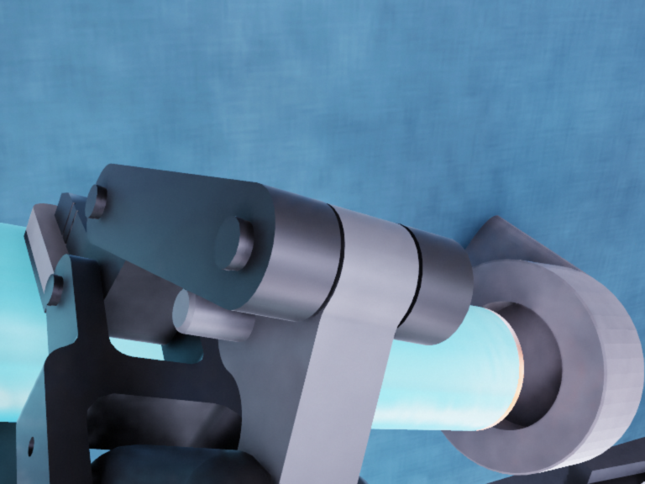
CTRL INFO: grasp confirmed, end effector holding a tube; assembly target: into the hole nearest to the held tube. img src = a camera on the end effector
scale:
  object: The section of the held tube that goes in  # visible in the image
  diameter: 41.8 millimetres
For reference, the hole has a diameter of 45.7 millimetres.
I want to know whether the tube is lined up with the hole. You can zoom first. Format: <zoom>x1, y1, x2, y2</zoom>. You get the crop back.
<zoom>340, 184, 640, 484</zoom>
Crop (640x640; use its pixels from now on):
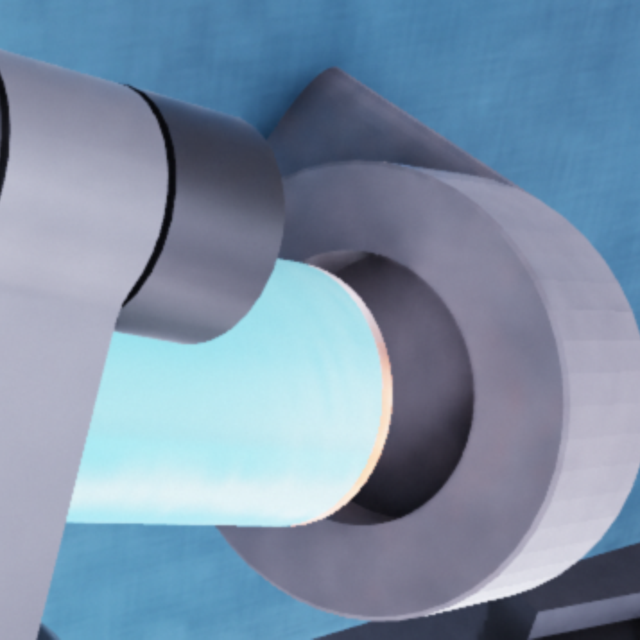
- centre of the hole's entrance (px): (348, 386)
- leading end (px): (285, 392)
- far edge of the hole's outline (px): (236, 390)
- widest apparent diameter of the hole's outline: 276 px
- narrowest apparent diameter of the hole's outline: 236 px
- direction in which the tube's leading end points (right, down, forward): [0.77, 0.17, 0.61]
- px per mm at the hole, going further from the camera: 5.2
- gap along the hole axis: 18.3 mm
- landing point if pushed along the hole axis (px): (347, 389)
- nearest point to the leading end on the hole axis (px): (286, 388)

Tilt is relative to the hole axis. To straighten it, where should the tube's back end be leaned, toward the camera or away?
It should be leaned toward the camera.

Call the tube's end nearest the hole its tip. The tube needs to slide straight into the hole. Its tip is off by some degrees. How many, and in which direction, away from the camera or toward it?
5 degrees, toward the camera.

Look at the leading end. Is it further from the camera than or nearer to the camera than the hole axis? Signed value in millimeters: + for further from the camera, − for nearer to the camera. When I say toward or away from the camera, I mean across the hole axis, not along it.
+0.2
